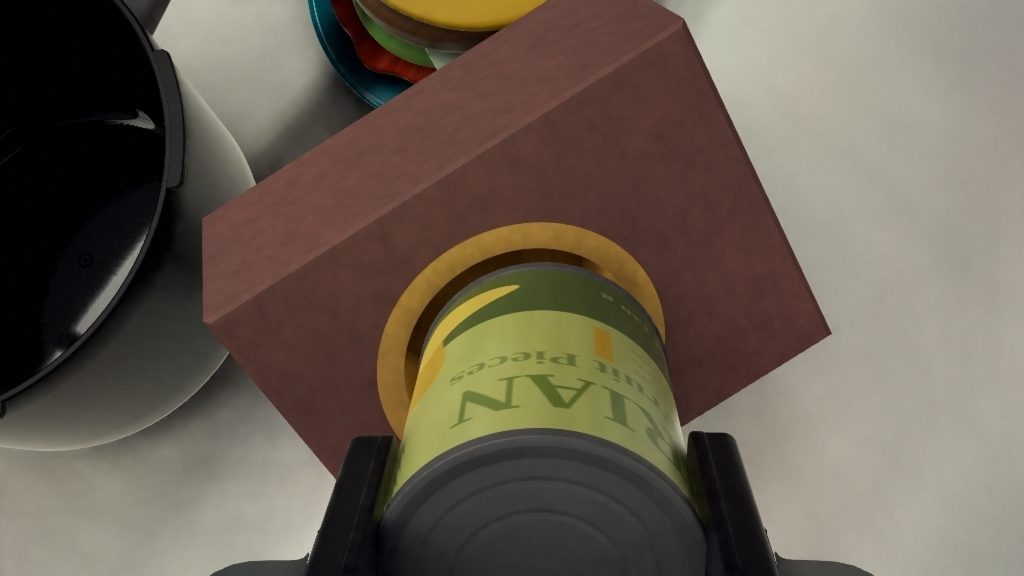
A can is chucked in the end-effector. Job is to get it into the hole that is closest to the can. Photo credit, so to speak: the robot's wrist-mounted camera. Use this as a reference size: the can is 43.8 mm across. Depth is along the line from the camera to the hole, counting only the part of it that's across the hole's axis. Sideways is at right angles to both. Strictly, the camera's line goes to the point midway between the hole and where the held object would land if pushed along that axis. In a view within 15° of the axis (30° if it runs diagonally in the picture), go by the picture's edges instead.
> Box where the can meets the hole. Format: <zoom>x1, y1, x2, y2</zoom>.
<zoom>220, 16, 780, 576</zoom>
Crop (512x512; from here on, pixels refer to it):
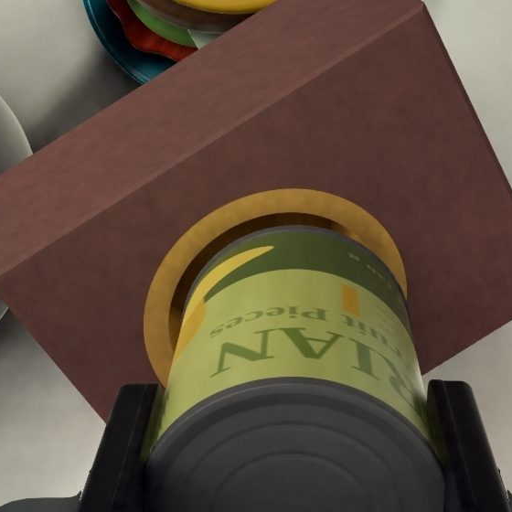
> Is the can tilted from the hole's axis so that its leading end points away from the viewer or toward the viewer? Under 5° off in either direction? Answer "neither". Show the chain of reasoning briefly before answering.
Leading end at [295, 332]
50 mm back along its center line: [293, 480]
If it were straight, that would be at [384, 497]
The difference has a component of 48.1 px toward the viewer
At about 5.13 px/mm, that's 48.1 / 5.13 = 9.4 mm
Its back end leans asin(9.4 / 50) = 11° that way, so its leading end points away from the viewer
Answer: away
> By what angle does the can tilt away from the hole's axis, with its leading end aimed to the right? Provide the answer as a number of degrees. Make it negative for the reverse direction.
12
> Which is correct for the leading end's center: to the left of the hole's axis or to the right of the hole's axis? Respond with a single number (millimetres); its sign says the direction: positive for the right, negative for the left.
1.4
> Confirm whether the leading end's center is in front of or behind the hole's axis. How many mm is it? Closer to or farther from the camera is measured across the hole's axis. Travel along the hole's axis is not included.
in front, 2.0 mm
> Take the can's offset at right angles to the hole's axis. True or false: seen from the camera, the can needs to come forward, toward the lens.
False
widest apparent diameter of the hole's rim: 222 px
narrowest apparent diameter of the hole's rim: 187 px
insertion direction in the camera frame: [-0.24, -0.42, 0.87]
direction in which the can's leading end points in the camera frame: [0.03, -0.36, 0.93]
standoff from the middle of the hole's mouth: 11.3 mm
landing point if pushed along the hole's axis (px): [280, 304]
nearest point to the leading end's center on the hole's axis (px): [293, 342]
